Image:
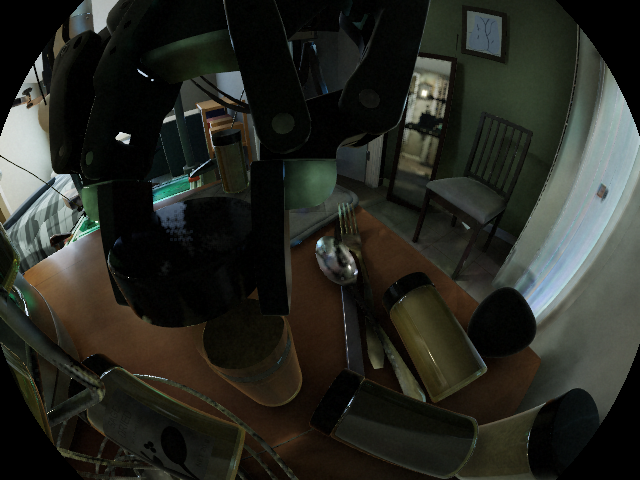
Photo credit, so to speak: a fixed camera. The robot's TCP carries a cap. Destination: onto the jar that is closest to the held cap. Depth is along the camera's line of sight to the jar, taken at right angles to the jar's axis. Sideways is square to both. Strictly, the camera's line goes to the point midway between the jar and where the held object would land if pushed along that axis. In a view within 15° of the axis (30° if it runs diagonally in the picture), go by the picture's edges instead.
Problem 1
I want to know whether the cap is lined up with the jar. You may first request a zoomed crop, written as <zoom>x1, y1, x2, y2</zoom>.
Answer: <zoom>40, 190, 330, 480</zoom>
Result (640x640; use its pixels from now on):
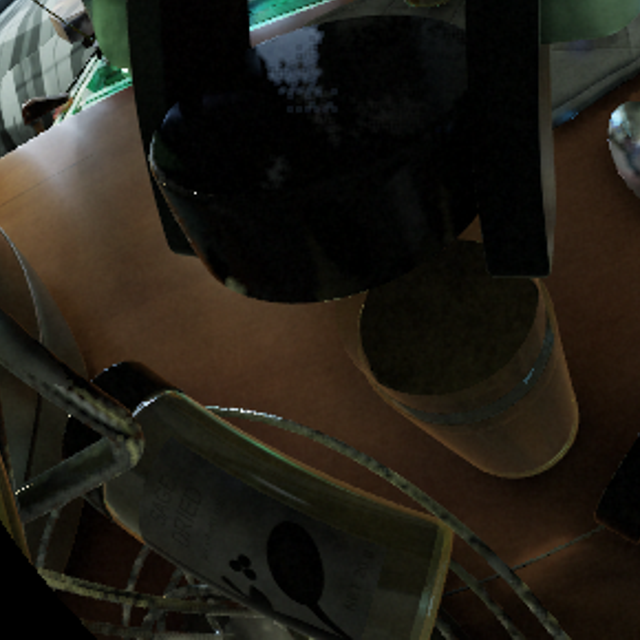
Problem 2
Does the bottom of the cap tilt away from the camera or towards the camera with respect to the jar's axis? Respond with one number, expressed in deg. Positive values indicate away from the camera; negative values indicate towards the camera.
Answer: -8
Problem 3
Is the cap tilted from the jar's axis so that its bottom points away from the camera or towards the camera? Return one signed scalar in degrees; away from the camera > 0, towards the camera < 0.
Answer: -8
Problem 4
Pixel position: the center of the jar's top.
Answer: (445, 315)
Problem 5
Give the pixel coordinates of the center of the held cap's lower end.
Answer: (339, 173)
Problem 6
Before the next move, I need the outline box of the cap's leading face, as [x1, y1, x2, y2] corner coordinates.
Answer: [194, 91, 501, 305]
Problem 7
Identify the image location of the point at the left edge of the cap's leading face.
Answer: (194, 233)
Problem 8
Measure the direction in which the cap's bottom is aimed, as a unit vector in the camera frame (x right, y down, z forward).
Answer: [-0.01, 0.86, 0.52]
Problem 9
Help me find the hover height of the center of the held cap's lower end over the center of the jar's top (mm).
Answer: 45.0
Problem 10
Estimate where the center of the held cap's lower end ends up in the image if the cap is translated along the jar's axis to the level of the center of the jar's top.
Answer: (431, 325)
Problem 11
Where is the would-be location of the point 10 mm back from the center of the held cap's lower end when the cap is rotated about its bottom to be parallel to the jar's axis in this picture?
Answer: (310, 116)
